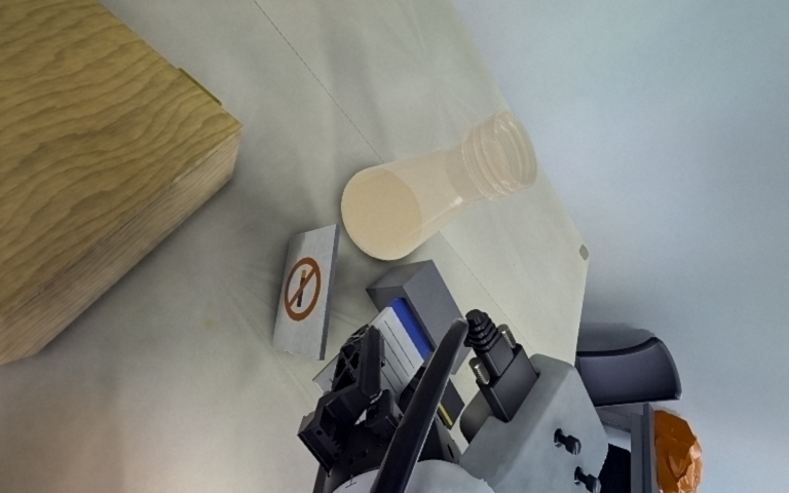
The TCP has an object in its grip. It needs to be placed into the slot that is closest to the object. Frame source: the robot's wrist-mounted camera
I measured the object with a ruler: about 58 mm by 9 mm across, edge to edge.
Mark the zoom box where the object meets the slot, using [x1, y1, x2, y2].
[360, 270, 470, 380]
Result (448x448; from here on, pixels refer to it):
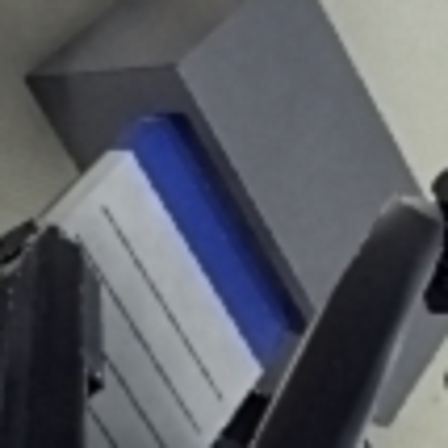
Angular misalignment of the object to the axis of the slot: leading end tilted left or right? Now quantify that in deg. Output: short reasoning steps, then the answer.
Leading end at (219, 220)
30 mm back along its center line: (133, 323)
If it were straight, that would be at (129, 320)
The difference has a component of 4.7 px right
At about 5.22 px/mm, that's 4.7 / 5.22 = 0.9 mm
Its back end leans asin(0.9 / 30) = 2° that way, so its leading end points left
Answer: left, 2 degrees
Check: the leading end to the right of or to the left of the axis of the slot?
left
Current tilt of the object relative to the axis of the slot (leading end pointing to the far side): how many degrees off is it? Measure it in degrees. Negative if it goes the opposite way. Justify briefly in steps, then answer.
If it were straight, the object would be seen about 62° from end-on
It's seen about 61° from end-on
Its back end leans 62 - 61 = 1° to the near side, so its leading end points to the far side
Answer: +1
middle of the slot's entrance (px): (234, 225)
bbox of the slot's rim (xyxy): [152, 111, 315, 337]
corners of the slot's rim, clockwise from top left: (152, 112), (185, 111), (315, 337), (280, 329)
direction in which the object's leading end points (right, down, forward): [0.62, -0.49, 0.61]
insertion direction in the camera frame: [0.64, -0.48, 0.59]
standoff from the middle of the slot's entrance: 2.9 mm
